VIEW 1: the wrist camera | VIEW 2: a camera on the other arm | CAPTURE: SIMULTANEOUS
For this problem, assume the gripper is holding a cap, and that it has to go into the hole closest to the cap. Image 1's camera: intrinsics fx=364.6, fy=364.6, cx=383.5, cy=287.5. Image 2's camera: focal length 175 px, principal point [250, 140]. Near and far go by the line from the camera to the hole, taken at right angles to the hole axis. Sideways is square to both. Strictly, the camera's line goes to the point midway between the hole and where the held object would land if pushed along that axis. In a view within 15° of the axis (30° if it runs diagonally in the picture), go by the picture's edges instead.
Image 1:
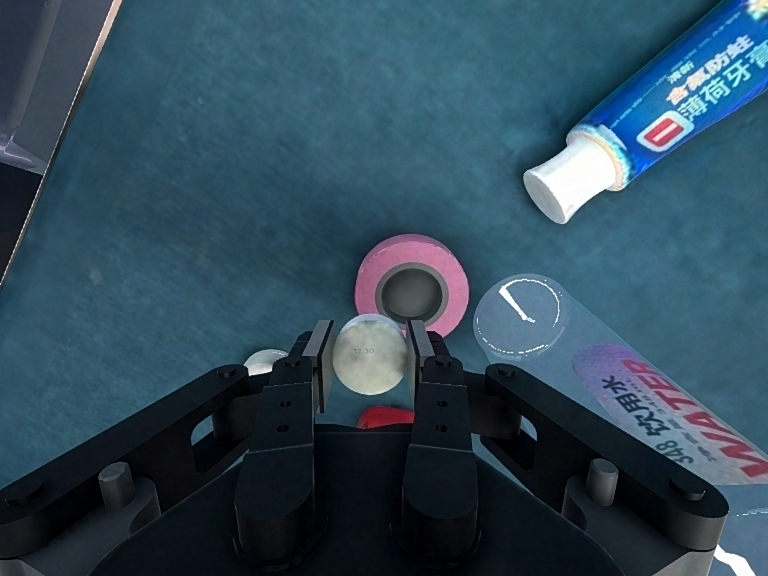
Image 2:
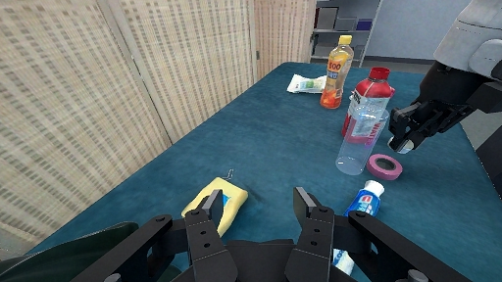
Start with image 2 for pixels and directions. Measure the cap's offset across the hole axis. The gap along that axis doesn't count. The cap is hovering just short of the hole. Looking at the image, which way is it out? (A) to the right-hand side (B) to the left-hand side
A
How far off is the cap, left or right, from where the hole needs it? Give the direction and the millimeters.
5.3 mm right
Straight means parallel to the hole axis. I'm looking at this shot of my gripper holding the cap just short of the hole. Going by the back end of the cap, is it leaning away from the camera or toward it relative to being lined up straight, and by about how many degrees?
Toward the camera, 9.7°
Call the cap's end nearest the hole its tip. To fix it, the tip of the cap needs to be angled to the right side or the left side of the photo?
It needs to be angled to the right side.
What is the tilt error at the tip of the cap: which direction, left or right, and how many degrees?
Left, 12.8°
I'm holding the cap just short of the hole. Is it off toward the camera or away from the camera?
It's off away from the camera.
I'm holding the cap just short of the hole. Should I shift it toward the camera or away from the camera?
I should shift it toward the camera.
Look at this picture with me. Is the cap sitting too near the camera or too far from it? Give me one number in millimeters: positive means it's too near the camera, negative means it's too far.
-22.3 mm
